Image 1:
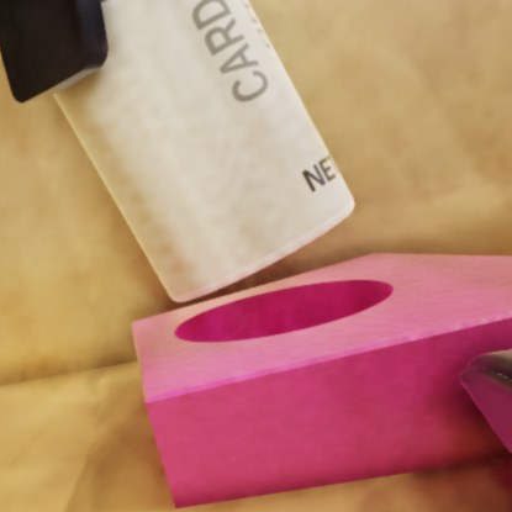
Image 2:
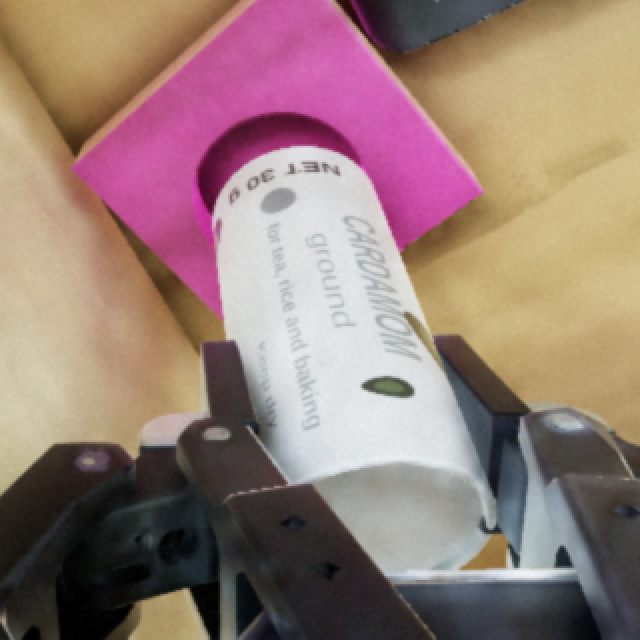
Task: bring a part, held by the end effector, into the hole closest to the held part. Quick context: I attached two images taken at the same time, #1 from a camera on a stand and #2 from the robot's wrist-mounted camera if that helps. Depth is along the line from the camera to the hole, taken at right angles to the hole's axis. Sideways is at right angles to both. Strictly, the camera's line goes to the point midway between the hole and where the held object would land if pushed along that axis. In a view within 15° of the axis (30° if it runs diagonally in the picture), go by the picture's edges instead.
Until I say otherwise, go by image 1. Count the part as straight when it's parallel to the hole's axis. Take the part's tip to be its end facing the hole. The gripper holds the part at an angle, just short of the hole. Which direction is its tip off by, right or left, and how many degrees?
Right, 14.4 degrees
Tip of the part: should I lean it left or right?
Left.
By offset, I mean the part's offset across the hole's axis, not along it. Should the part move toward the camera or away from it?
away
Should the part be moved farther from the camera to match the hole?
Yes
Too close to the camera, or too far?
Too close.
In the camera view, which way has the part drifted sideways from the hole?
To the left
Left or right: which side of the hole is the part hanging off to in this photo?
left
